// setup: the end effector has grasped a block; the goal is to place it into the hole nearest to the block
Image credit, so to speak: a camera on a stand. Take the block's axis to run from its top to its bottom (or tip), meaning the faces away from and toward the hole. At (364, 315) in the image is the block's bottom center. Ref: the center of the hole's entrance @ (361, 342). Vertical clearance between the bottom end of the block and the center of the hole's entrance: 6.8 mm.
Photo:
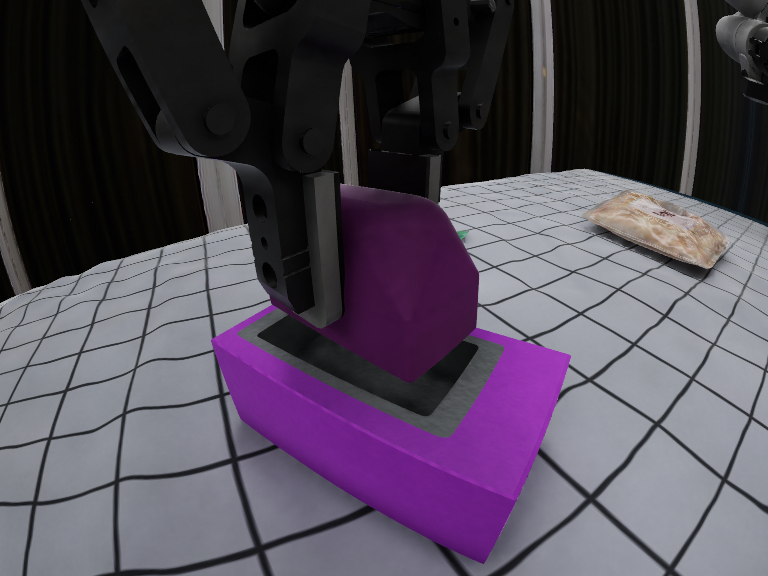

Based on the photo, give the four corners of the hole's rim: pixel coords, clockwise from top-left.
(254, 335), (321, 294), (482, 346), (428, 418)

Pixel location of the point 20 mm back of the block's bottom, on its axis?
(359, 254)

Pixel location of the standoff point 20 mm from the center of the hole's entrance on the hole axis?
(356, 283)

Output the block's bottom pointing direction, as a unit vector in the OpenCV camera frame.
[0.05, 0.90, 0.44]

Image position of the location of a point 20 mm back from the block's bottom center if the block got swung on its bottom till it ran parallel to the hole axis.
(359, 254)

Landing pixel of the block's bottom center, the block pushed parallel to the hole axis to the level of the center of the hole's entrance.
(365, 334)

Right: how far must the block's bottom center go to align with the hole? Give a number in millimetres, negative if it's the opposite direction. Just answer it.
-2

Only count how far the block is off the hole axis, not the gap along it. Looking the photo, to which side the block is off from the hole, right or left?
Right

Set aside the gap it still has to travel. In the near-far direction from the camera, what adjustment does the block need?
Move it nearer the camera.

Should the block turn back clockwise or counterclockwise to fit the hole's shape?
counterclockwise

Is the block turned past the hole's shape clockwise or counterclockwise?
clockwise

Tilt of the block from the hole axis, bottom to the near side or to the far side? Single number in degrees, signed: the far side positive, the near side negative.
-1
